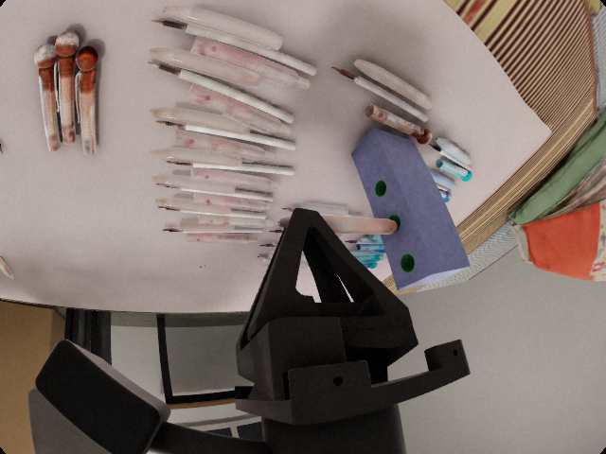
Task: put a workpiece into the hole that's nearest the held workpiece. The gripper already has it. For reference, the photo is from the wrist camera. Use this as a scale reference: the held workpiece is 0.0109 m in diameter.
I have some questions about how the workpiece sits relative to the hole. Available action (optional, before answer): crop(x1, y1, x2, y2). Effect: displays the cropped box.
crop(320, 190, 420, 290)
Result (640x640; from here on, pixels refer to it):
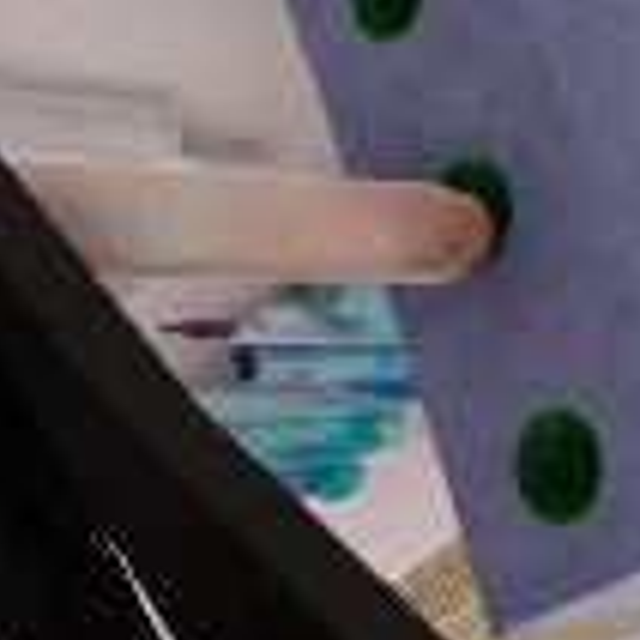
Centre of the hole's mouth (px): [471, 213]
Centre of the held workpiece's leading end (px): [464, 235]
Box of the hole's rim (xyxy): [433, 159, 511, 268]
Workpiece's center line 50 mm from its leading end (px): [94, 220]
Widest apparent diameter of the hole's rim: 109 px
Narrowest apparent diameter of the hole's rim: 78 px
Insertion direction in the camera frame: [0.89, 0.02, 0.45]
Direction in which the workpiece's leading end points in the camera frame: [0.90, 0.03, 0.43]
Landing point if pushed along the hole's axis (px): [480, 235]
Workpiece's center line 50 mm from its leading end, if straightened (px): [101, 223]
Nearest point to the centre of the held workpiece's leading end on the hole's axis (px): [455, 213]

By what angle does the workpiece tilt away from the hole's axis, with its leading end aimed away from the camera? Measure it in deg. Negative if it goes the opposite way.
-1.5
